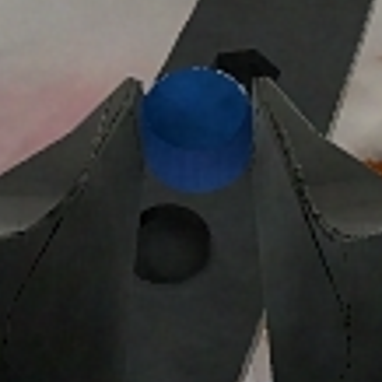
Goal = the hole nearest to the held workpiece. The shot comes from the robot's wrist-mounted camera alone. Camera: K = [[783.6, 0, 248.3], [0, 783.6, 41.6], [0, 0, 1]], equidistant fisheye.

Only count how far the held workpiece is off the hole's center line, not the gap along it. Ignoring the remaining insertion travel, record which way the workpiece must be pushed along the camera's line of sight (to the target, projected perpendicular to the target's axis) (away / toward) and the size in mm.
Away, 8 mm
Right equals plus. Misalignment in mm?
10 mm
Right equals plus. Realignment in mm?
-10 mm
